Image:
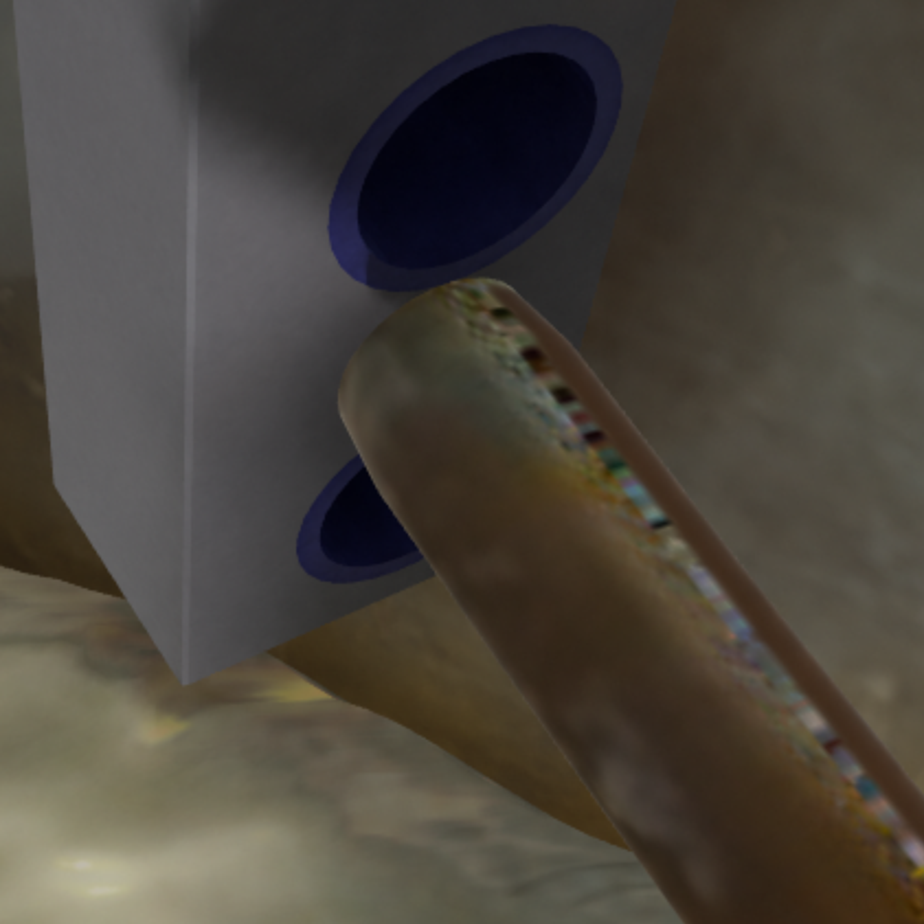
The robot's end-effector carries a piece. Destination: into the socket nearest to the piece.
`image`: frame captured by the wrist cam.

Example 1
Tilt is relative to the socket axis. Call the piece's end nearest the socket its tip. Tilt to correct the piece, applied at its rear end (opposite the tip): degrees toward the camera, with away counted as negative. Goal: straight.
-3°
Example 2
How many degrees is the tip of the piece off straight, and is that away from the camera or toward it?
3°, away from the camera
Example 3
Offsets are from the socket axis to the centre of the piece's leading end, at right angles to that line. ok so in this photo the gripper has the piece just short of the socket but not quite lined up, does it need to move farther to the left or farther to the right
farther to the right
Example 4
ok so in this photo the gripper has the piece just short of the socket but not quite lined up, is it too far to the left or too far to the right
too far to the left
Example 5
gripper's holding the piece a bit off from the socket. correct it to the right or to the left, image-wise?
to the right
